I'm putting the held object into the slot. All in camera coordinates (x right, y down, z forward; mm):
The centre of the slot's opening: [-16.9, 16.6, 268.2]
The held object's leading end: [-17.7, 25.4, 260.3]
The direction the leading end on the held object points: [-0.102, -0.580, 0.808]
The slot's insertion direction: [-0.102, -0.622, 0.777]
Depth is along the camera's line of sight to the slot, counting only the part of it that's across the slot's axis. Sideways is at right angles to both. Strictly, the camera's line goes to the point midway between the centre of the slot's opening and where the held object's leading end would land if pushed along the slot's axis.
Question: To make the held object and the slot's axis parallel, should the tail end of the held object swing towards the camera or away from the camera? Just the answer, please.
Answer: Away

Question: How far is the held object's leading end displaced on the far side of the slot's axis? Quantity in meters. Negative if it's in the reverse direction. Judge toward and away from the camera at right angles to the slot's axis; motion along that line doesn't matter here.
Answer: 0.0019

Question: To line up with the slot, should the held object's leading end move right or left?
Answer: Right
